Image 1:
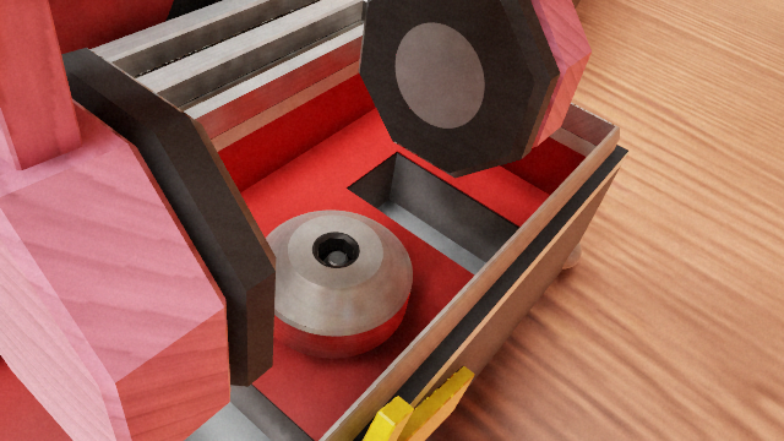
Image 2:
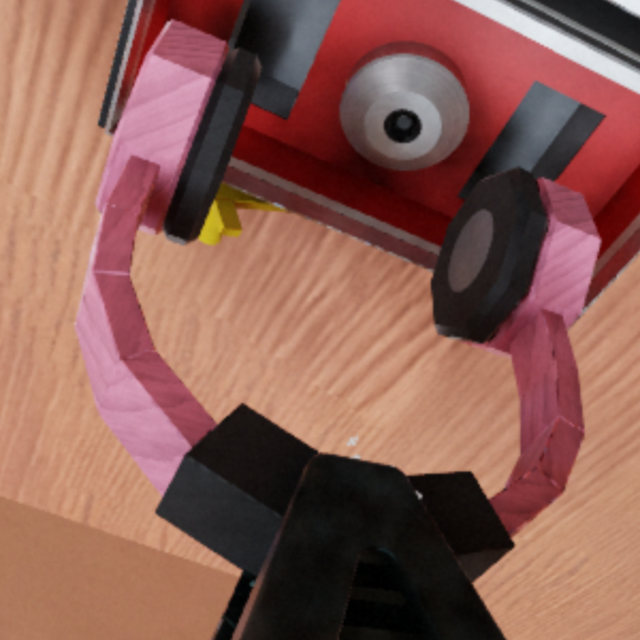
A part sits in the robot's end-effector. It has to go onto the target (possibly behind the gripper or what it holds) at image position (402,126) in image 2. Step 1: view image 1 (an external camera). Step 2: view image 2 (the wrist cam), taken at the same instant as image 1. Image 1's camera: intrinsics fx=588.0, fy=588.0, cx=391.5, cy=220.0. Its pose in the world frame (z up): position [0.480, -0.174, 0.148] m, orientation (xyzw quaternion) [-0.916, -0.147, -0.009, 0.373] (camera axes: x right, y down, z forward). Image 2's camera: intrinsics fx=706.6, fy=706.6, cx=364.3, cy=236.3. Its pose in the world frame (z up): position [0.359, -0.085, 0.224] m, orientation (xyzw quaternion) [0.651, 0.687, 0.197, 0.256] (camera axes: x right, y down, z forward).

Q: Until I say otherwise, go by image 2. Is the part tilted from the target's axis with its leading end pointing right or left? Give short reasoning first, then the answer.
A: Leading end at [356, 157]
50 mm back along its center line: [350, 283]
If it were straight, that would be at [331, 280]
The difference has a component of 18.9 px right
At about 4.77 px/mm, that's 18.9 / 4.77 = 4.0 mm
Its tail end leans asin(4.0 / 50) = 5° that way, so its leading end points left
=> left

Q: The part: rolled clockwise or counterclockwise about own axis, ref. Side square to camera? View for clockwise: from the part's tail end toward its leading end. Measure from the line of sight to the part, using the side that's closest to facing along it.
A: clockwise

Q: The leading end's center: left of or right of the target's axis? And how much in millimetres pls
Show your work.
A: Leading end at [356, 157], target at [402, 126]
Gap along the axis ≈ 19.0 mm
Pushed straight on, it lands at [363, 123]
Its miss has a component of 39.2 px left
Scale that way ≈ 3.49 px/mm
Offset = 39.2 / 3.49 = 11.2 mm
=> 11.2 mm left

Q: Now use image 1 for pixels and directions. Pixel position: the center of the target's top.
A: [336, 249]

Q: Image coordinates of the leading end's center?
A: [322, 228]

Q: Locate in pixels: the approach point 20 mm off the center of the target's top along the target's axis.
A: [341, 187]

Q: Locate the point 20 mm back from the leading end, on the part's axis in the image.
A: [330, 144]

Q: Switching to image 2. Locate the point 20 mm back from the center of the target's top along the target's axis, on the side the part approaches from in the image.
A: [398, 163]

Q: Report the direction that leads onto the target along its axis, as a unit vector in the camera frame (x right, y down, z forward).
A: [0.10, -0.60, 0.79]

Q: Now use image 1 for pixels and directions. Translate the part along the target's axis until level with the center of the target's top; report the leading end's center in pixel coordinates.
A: [318, 286]

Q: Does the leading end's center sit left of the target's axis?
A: yes

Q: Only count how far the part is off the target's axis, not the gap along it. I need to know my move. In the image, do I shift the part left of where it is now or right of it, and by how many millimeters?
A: Right of it, 3.3 mm
